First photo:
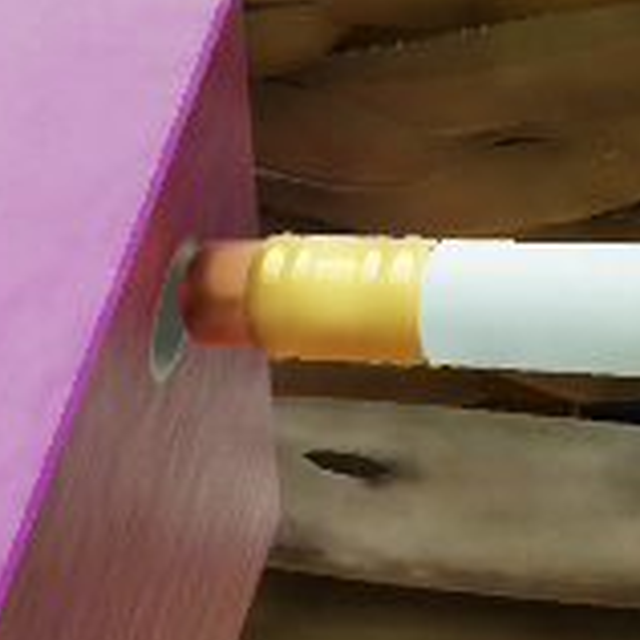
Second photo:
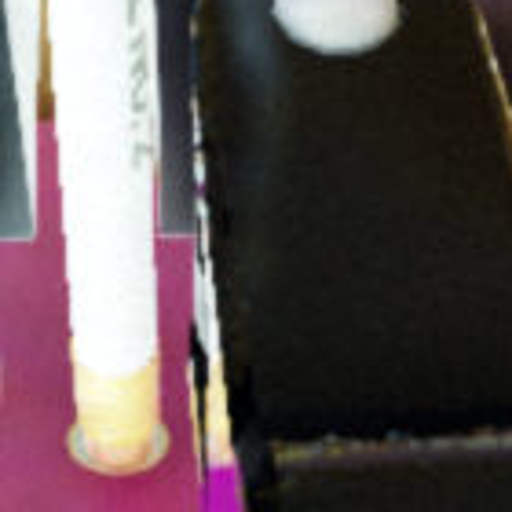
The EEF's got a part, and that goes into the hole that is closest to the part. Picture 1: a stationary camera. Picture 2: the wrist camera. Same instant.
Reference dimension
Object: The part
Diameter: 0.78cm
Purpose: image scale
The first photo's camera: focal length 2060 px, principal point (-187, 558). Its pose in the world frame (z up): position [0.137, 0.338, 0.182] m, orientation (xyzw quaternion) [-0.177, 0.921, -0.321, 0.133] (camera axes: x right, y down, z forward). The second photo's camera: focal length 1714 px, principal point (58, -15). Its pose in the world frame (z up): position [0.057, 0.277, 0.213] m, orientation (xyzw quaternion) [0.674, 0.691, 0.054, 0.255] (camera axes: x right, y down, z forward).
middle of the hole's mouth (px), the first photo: (174, 310)
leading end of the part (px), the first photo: (195, 293)
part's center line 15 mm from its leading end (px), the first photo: (423, 302)
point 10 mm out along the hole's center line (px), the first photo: (324, 341)
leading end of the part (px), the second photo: (120, 446)
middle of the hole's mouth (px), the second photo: (118, 439)
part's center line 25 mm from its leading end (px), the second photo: (111, 276)
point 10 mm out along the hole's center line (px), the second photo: (115, 356)
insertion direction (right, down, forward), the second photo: [0.04, 0.90, 0.43]
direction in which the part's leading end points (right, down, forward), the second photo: [0.05, 0.76, 0.65]
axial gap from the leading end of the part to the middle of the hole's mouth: 1.7 mm
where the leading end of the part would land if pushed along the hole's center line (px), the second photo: (120, 460)
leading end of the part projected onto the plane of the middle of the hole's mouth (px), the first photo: (170, 288)
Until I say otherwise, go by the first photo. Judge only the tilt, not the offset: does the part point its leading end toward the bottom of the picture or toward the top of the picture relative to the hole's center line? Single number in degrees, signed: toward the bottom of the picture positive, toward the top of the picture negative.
8.2
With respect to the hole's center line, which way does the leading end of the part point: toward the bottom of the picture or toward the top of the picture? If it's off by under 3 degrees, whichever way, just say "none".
down
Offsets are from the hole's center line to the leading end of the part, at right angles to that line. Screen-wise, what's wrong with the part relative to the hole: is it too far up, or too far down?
It's too far up on the screen.
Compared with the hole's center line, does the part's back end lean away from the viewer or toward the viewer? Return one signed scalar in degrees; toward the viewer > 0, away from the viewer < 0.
12.9
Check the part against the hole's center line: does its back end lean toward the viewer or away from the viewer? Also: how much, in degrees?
toward, 12.9 degrees
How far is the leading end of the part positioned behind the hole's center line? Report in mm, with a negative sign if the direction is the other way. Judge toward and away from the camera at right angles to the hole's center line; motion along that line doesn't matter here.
-2.8
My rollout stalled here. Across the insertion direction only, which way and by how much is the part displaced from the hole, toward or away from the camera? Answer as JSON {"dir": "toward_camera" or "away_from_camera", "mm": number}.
{"dir": "toward_camera", "mm": 2.8}
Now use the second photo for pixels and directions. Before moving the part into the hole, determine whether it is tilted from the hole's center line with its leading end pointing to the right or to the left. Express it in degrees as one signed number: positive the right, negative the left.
0.8
